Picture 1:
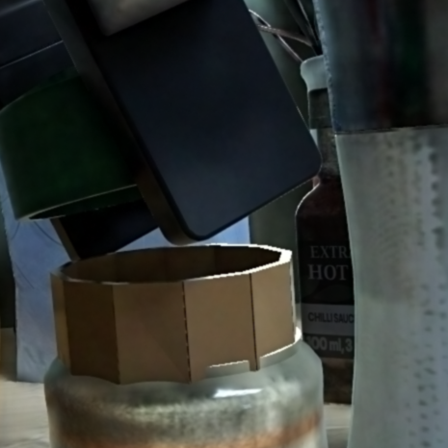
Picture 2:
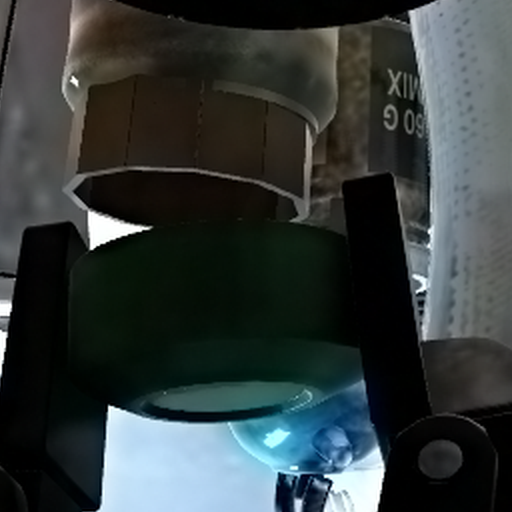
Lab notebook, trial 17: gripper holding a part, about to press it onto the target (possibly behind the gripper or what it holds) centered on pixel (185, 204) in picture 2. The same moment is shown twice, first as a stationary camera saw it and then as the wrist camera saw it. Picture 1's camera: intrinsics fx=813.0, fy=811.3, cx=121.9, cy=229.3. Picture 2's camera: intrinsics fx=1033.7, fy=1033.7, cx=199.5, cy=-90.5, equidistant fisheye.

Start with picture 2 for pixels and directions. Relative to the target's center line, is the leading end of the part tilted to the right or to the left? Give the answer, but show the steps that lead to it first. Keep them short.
Leading end at (218, 274)
10 mm back along its center line: (222, 343)
If it were straight, that would be at (211, 345)
The difference has a component of 10.0 px to the right
At about 7.47 px/mm, that's 10.0 / 7.47 = 1.3 mm
Its rear end leans asin(1.3 / 10) = 7° that way, so its leading end points to the left
Answer: left

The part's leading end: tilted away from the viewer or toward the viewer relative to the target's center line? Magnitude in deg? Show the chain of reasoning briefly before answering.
Leading end at (218, 274)
10 mm back along its center line: (222, 343)
If it were straight, that would be at (211, 345)
The difference has a component of 1.4 px toward the viewer
At about 1.02 px/mm, that's 1.4 / 1.02 = 1.4 mm
Its rear end leans asin(1.4 / 10) = 8° that way, so its leading end points away from the viewer
Answer: away, 8°

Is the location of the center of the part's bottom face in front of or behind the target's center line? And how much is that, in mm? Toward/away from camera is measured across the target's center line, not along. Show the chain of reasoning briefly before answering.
Picture 2: leading end at (218, 274), target at (185, 204)
Picture 1: leading end at (147, 191), target at (170, 261)
Let g be the gap along the axis, d the offset away from picture 2's camera, and s the offset to the right in picture 2
s ≈ 5.4 mm
In picture 2 it looks 9.3 mm out along the axis: 0.96 g + 0.27 d - 0.01 s = 9.3
In picture 1 it looks -2.7 mm across the axis (right is positive): 0.99 d - 0.13 s = -2.7
Solving: g = 10.3 mm, d = -2.0 mm
Answer: in front, 2.0 mm
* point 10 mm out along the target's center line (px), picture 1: (165, 193)
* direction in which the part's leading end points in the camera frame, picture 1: [0.23, 0.97, -0.02]
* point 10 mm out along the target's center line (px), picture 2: (179, 272)
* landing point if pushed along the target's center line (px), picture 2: (224, 204)
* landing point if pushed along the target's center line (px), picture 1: (152, 257)
